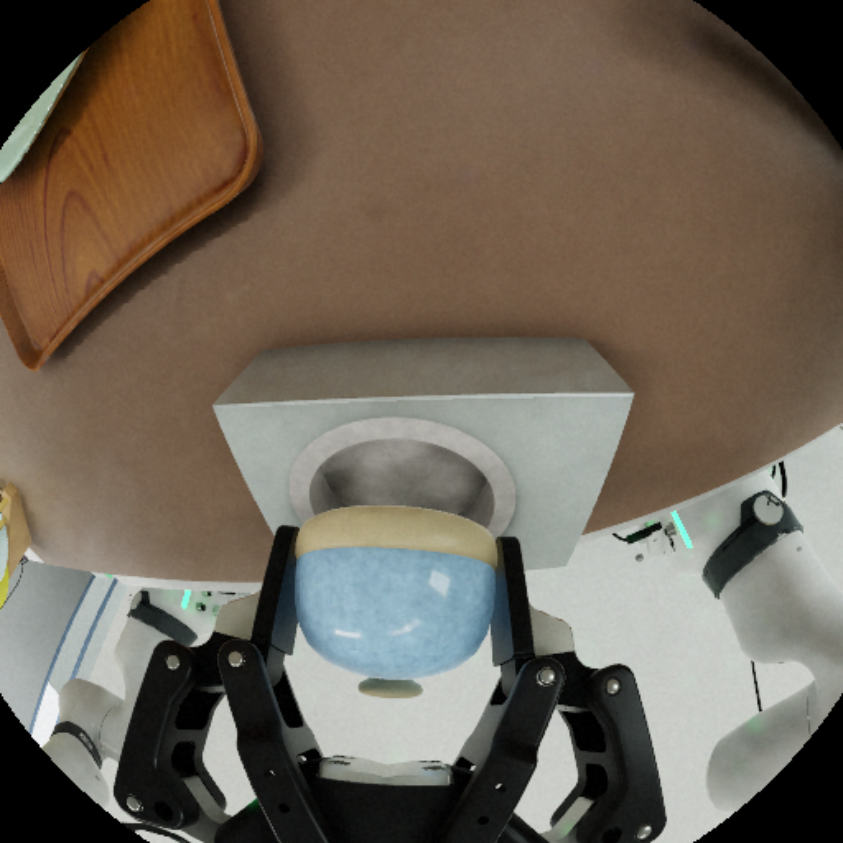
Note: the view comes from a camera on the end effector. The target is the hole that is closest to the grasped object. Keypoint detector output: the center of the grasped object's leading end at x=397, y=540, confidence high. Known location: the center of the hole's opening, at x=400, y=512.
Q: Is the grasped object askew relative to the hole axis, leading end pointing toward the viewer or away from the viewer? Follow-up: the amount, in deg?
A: toward, 17°

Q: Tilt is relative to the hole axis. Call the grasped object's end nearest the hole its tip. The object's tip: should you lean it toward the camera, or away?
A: away

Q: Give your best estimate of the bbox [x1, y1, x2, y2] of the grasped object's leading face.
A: [302, 502, 492, 563]

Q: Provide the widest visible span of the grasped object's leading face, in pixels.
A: 190 px

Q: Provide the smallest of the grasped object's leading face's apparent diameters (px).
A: 60 px

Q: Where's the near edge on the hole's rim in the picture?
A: x=407, y=439

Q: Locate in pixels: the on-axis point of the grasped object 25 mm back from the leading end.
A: x=393, y=615

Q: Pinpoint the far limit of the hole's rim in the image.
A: x=396, y=560

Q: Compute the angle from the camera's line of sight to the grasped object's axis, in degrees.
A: 72°

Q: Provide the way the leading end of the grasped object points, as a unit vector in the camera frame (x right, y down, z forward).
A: [0.02, -0.79, 0.61]

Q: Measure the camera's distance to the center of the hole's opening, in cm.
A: 12.4 cm

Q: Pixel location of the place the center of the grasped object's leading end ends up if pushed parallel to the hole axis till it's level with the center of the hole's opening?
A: x=399, y=512

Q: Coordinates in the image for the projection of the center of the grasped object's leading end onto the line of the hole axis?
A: x=398, y=540
